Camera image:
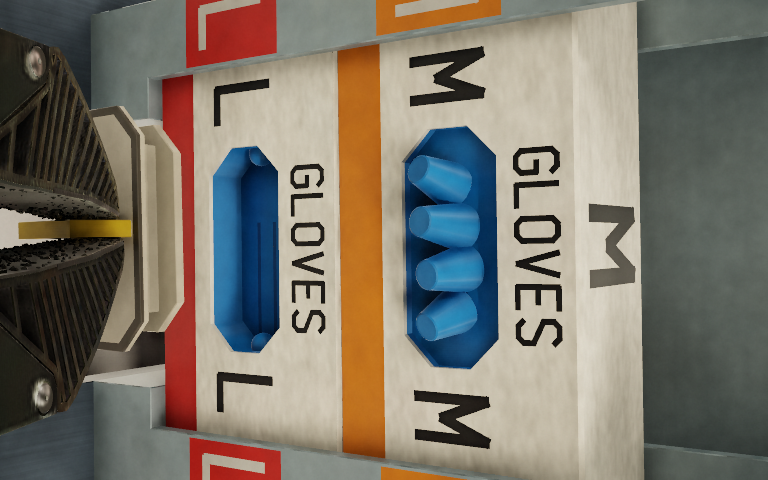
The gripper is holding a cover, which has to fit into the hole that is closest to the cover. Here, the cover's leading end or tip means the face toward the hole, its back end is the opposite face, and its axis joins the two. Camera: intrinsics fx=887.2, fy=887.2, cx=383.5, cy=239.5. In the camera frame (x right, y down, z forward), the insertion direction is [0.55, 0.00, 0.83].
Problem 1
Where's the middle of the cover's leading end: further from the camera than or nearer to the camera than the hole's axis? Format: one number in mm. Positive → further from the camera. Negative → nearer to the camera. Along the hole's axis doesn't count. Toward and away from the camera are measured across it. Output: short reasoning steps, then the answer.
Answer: Leading end at (149, 228), hole at (243, 249)
Gap along the axis ≈ 35.9 mm
Pushed straight in, it lands at (248, 230)
Its miss has a component of 5.1 px nearer to the camera
Scale that way ≈ 2.67 px/mm
Offset = 5.1 / 2.67 = 1.9 mm
=> -1.9
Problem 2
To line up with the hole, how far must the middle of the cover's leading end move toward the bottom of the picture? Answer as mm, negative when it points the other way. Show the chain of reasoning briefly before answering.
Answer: Leading end at (149, 228), hole at (243, 249)
Gap along the axis ≈ 35.9 mm
Pushed straight in, it lands at (248, 230)
Its miss has a component of 19.1 px toward the top of the picture
Scale that way ≈ 3.56 px/mm
Offset = 19.1 / 3.56 = 5.4 mm
=> 5.4
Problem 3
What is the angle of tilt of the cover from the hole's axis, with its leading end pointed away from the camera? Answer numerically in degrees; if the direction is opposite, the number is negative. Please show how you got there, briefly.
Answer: Leading end at (149, 228)
20 mm back along its center line: (78, 229)
If it were straight, that would be at (81, 228)
The difference has a component of 3.2 px further from the camera
At about 2.83 px/mm, that's 3.2 / 2.83 = 1.1 mm
Its back end leans asin(1.1 / 20) = 3° that way, so its leading end points nearer to the camera
=> -3
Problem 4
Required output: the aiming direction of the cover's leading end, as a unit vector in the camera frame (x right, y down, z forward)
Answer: [0.60, -0.02, 0.80]
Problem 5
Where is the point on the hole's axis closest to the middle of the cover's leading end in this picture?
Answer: (144, 250)
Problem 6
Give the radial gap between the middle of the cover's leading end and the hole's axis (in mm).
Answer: 5.7 mm
